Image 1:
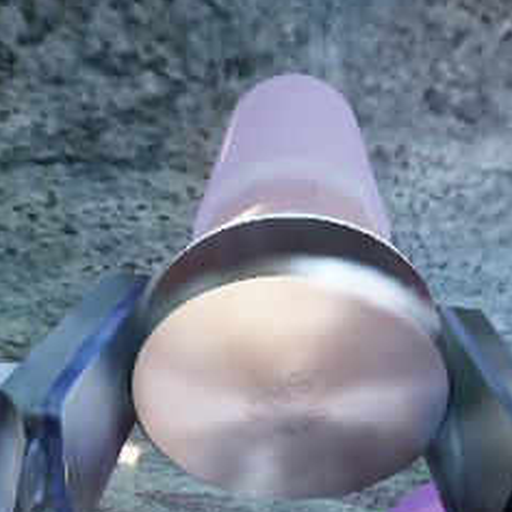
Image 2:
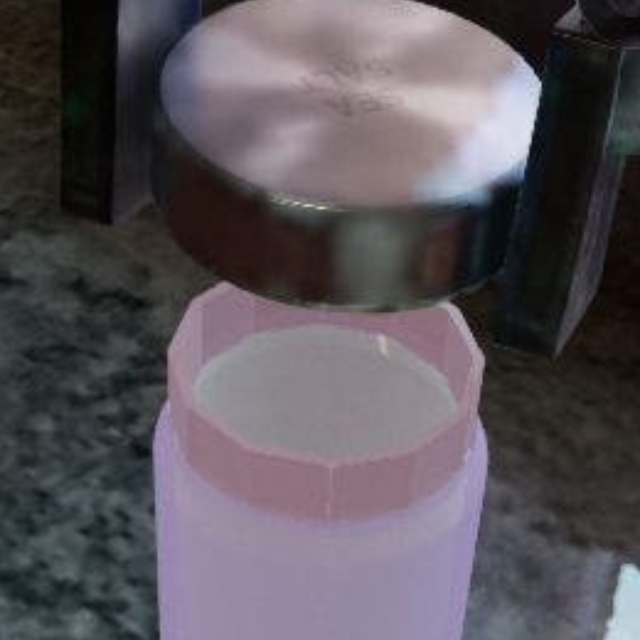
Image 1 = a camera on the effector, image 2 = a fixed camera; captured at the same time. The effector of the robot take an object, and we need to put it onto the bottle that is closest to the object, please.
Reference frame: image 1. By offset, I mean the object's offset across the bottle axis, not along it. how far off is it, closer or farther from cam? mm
closer, 4.6 mm

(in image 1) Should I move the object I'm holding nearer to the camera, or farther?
I should move it farther.
